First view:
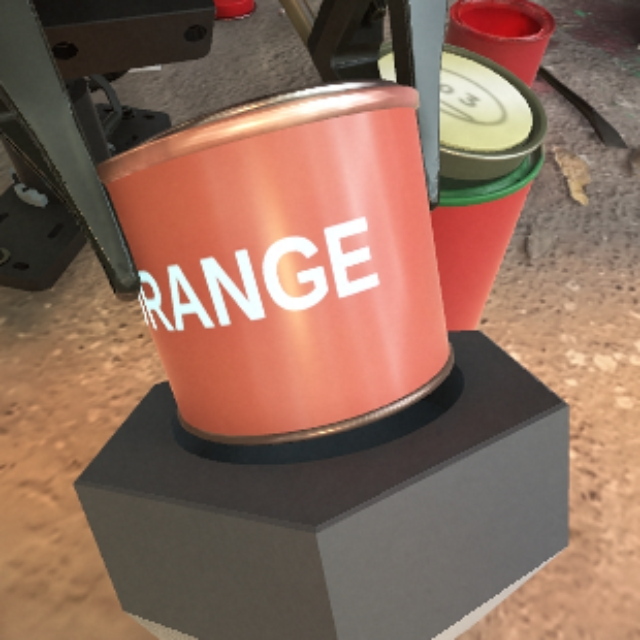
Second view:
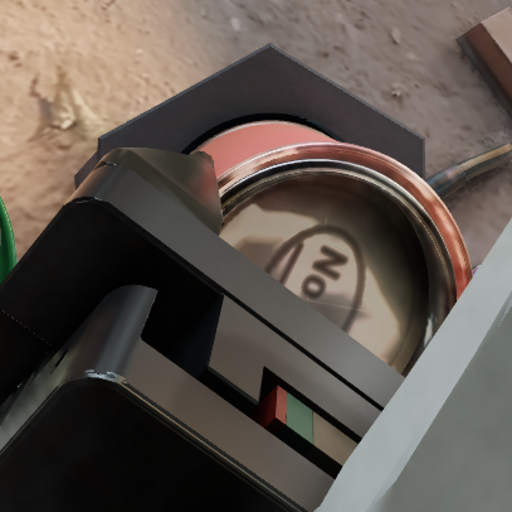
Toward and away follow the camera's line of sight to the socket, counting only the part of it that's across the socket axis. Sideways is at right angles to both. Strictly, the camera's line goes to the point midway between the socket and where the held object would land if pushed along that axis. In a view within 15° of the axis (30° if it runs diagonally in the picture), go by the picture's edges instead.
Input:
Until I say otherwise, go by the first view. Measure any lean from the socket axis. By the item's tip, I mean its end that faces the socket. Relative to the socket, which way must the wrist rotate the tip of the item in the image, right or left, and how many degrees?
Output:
Left, 3.0 degrees
